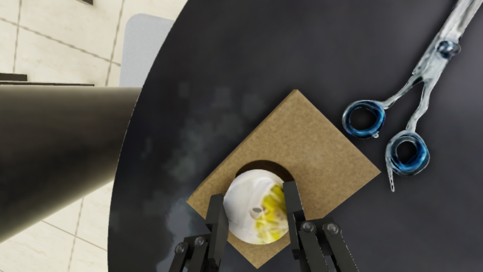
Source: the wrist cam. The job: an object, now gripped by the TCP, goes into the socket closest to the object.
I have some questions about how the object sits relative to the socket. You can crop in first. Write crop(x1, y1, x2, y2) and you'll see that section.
crop(210, 130, 330, 250)
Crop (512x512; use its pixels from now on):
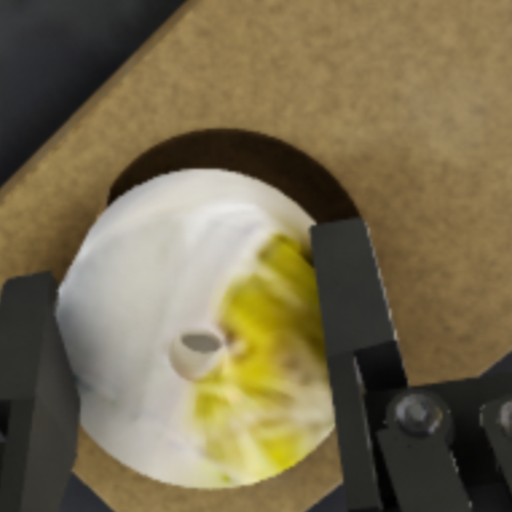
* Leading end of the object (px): (209, 295)
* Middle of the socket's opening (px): (228, 260)
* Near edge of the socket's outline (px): (250, 129)
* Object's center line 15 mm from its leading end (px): (200, 344)
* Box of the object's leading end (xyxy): [78, 167, 346, 416]
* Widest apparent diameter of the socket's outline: 280 px
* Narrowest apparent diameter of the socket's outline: 253 px
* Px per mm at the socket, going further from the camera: 6.1
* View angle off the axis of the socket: 25°
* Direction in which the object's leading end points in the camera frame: [0.16, -0.18, 0.97]
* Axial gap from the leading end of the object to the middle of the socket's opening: 1 mm
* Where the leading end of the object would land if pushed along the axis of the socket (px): (210, 291)
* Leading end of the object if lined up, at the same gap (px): (228, 263)
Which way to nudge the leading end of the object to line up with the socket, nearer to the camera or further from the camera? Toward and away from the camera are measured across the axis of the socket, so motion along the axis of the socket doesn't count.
Nearer
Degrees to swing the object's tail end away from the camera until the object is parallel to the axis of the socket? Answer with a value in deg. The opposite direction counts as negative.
+1
